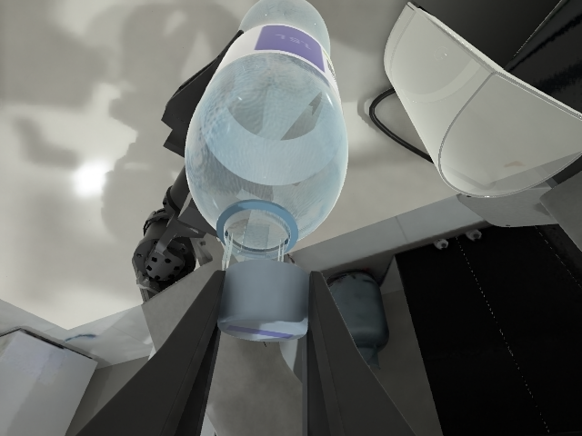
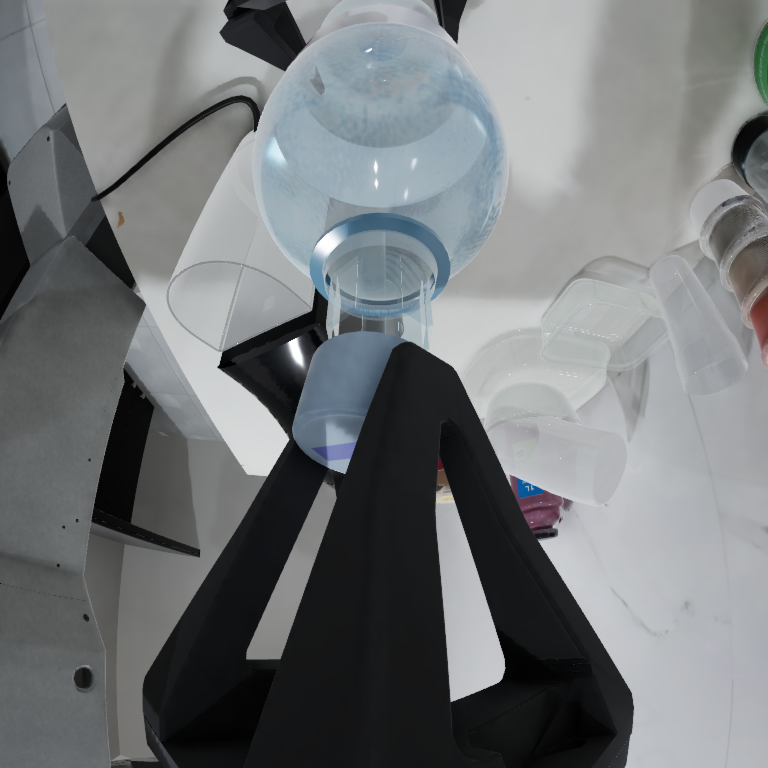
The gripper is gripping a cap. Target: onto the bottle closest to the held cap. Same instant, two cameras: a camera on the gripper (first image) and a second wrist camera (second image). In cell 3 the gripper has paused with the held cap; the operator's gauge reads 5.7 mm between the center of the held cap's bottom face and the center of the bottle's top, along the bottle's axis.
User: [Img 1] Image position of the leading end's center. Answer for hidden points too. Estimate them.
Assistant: [267, 278]
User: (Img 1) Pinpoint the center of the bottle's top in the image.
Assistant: [252, 271]
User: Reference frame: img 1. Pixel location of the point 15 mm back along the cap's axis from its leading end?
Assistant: [263, 324]
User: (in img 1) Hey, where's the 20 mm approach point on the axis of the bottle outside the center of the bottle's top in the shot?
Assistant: [244, 323]
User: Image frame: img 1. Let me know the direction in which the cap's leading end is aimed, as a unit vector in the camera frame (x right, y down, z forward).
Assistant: [0.04, -0.83, 0.56]
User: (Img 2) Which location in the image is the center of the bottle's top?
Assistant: [379, 337]
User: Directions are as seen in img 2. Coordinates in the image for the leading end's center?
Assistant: [376, 379]
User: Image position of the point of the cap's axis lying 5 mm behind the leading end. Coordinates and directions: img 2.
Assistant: [372, 398]
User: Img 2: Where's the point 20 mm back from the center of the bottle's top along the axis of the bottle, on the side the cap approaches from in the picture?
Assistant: [379, 428]
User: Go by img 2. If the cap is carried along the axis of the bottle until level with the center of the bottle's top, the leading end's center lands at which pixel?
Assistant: [376, 356]
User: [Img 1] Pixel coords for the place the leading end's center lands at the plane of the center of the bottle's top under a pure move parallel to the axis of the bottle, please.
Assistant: [268, 265]
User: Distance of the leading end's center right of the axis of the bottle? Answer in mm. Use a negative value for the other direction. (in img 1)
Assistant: +5.5
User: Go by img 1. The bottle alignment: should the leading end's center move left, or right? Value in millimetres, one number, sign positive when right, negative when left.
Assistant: -5.5
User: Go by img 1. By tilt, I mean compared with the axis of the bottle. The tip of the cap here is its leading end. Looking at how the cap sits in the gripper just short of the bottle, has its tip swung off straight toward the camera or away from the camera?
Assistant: Its tip has swung 11.9° toward the camera.
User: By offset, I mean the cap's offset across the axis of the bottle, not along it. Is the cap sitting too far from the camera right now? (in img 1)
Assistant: No
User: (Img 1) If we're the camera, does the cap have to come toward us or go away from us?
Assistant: away from us
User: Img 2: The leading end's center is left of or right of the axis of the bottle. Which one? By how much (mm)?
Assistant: left, 0.6 mm
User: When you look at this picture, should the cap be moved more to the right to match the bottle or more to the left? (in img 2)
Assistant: right
